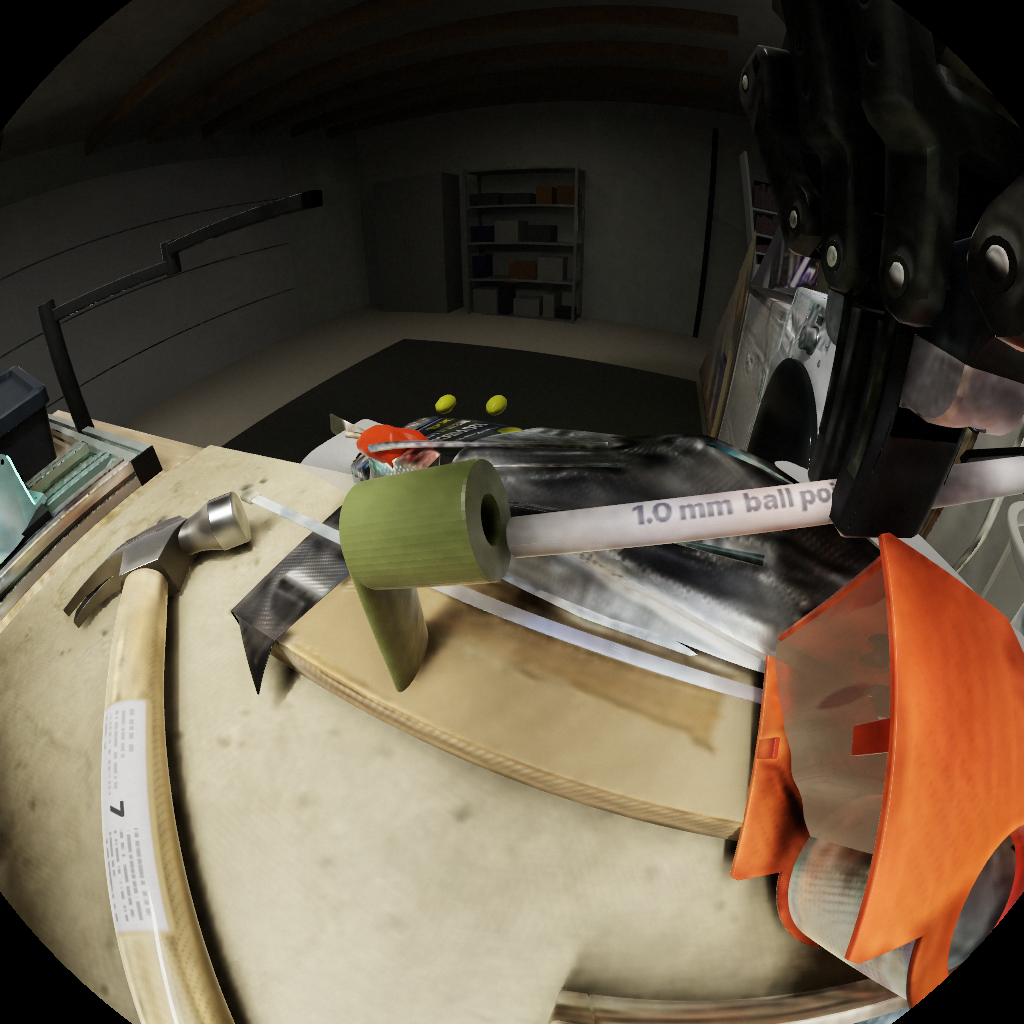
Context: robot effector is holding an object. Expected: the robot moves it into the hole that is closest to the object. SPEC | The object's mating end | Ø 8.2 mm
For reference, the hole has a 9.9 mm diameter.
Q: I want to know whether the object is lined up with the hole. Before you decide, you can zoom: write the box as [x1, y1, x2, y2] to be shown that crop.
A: [460, 450, 640, 630]
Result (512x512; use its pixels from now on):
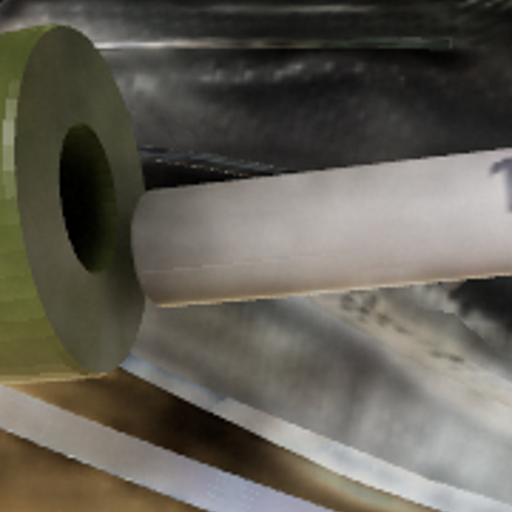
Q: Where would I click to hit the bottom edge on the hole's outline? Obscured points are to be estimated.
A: (99, 274)
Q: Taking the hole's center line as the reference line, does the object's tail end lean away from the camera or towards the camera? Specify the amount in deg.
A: 0°
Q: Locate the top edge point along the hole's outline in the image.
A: (80, 122)
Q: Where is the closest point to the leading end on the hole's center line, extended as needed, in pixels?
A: (104, 196)
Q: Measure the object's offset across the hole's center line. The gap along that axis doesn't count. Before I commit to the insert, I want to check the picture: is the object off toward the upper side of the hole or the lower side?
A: It's off toward the lower side in the picture.
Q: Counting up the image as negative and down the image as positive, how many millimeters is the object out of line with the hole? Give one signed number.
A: +4 mm
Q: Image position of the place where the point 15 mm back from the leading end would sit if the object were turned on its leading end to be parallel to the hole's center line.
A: (361, 224)
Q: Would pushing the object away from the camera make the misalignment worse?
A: Yes
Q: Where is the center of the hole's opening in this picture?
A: (89, 198)
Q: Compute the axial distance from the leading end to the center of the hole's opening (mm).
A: 1 mm
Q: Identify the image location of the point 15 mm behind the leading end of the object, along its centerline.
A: (361, 227)
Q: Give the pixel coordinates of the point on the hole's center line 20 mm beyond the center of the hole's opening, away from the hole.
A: (399, 158)
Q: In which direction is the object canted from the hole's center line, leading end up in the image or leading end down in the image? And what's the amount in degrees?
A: Up, 1°
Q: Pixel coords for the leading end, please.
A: (149, 249)
